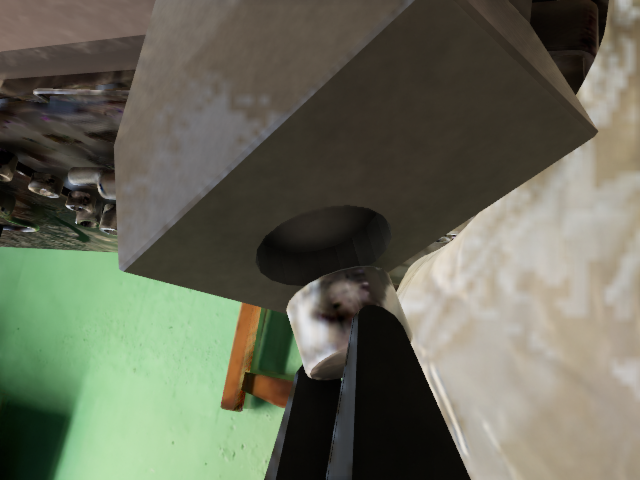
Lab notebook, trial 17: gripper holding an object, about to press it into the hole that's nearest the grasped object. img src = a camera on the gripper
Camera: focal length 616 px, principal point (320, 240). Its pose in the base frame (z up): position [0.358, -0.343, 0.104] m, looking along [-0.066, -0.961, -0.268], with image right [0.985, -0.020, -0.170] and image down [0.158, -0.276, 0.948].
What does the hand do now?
Tilt the object's back end 5 deg left and 6 deg to the near side, pivoting on its leading end. Move the object 6.1 mm to the near side. Then guide it straight in.
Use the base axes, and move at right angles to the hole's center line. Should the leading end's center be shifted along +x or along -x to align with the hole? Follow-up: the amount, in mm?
-x, 1.2 mm
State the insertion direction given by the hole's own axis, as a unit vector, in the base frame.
[-0.37, -0.30, -0.88]
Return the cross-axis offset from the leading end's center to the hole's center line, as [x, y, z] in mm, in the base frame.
[-1.2, 5.8, -1.4]
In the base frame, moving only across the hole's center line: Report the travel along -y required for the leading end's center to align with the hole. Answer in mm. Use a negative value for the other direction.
-5.8
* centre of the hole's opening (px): (324, 249)
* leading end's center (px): (337, 291)
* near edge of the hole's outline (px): (314, 209)
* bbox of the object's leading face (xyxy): [285, 263, 387, 316]
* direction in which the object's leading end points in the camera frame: [-0.31, -0.84, 0.45]
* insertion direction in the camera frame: [-0.21, -0.81, 0.54]
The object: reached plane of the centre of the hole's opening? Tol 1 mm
no
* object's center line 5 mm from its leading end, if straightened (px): (344, 317)
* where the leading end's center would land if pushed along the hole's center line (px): (330, 266)
